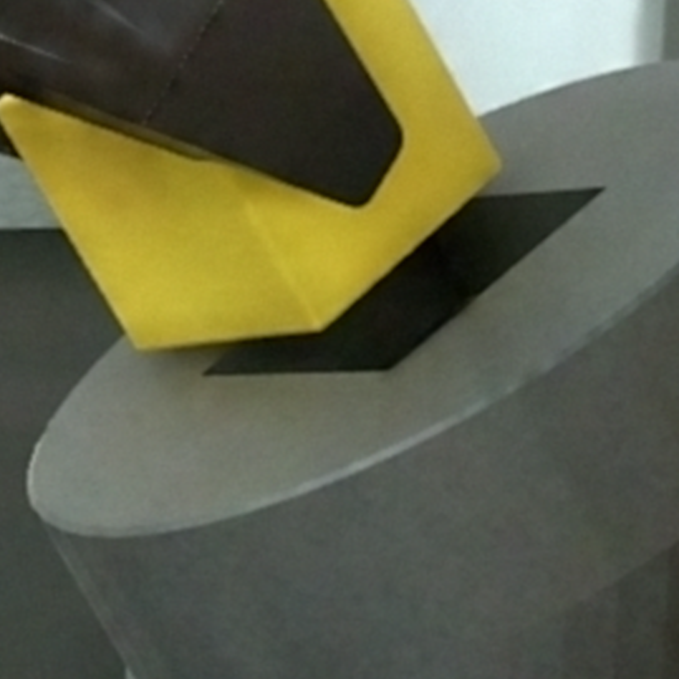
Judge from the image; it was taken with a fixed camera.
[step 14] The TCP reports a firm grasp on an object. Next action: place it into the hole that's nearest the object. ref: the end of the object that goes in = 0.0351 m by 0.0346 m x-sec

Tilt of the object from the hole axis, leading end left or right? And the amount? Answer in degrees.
1.2 degrees right
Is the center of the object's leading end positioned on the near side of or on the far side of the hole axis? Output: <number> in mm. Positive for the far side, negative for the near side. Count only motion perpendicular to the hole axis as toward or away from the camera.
18.1
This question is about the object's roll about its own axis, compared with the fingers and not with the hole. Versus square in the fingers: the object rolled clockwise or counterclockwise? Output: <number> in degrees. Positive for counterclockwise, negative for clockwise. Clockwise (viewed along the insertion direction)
9.9
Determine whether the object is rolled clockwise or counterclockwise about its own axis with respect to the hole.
Counterclockwise
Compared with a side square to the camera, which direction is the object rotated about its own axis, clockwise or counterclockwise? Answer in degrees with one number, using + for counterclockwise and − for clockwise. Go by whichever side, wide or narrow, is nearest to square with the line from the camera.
35.4
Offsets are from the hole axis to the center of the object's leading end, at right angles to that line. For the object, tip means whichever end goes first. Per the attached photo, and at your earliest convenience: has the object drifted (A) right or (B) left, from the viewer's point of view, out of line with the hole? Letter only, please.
B
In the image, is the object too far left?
Yes
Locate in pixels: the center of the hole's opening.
(401,282)
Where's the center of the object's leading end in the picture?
(321,263)
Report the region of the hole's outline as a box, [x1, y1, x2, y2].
[197, 185, 610, 376]
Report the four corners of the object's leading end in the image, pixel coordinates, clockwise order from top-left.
(138,358), (319,197), (506,166), (323,335)
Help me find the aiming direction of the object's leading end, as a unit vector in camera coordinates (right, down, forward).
[0.49, 0.83, 0.27]
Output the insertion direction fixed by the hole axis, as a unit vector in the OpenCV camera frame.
[0.47, 0.84, 0.27]
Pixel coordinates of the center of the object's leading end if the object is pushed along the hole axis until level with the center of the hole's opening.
(325,270)
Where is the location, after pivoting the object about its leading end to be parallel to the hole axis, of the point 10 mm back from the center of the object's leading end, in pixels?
(280,191)
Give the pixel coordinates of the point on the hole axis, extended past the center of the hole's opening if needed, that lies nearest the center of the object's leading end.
(396,275)
